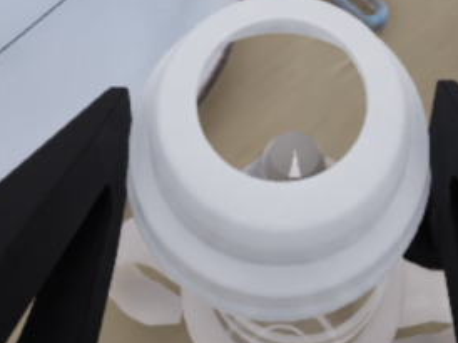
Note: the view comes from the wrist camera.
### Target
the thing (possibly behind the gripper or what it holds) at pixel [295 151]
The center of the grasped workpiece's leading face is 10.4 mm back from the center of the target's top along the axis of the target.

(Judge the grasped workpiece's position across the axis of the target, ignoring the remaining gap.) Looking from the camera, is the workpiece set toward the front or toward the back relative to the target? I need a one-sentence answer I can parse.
It is set toward the front.
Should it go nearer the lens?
No
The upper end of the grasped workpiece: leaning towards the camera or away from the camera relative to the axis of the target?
Towards
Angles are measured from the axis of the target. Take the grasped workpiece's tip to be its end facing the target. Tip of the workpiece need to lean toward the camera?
Yes
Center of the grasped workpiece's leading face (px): (279, 151)
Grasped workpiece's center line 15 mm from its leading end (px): (281, 117)
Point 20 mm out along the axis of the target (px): (301, 91)
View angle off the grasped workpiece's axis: 19.6°
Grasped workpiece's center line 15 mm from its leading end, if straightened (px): (283, 102)
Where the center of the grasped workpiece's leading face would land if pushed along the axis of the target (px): (277, 179)
